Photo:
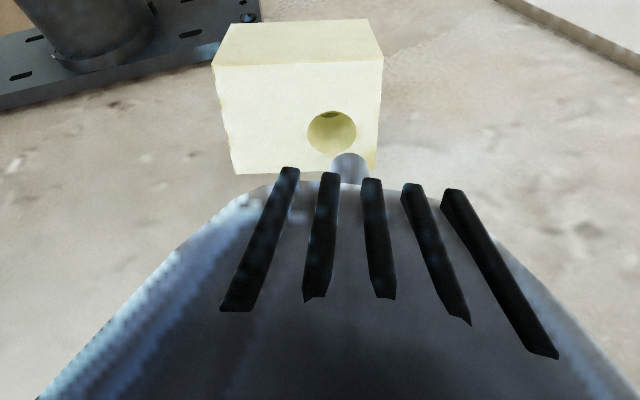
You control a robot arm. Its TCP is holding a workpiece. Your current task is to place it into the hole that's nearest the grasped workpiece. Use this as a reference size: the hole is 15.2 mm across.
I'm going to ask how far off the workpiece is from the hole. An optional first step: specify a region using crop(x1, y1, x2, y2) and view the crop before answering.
crop(230, 50, 470, 290)
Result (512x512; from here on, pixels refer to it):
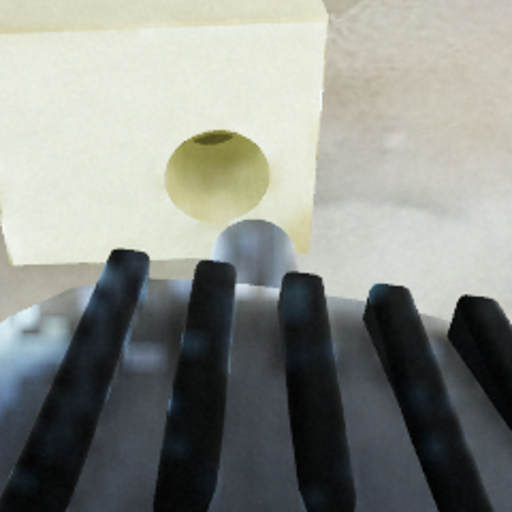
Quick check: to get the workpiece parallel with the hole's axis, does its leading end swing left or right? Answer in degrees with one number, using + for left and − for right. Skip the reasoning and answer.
4
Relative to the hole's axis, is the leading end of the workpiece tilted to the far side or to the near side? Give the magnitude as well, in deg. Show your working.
If it were straight, the workpiece would be seen about 37° from end-on
It's seen about 22° from end-on
Its back end leans 37 - 22 = 15° to the near side, so its leading end points to the far side
Answer: far side, 15°
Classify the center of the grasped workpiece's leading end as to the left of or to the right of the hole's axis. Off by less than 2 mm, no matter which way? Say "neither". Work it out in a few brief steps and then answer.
Leading end at [253, 256], hole at [217, 178]
Gap along the axis ≈ 10.2 mm
Pushed straight in, it lands at [247, 216]
Its miss has a component of 25.1 px right
Scale that way ≈ 6.83 px/mm
Offset = 25.1 / 6.83 = 3.7 mm
Answer: right
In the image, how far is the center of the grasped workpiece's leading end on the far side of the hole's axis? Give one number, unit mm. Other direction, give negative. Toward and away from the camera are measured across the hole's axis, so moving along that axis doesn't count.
7.1
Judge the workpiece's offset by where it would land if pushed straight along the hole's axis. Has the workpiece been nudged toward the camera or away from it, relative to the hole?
Away from it
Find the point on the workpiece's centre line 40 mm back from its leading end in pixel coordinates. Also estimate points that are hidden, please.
[248, 417]
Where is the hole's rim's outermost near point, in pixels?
[210, 130]
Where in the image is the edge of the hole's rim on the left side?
[164, 185]
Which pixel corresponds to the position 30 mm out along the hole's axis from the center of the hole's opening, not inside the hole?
[231, 312]
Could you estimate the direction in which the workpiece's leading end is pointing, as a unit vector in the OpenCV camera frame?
[0.08, -0.45, 0.89]
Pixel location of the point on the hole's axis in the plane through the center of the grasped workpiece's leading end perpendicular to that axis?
[221, 217]
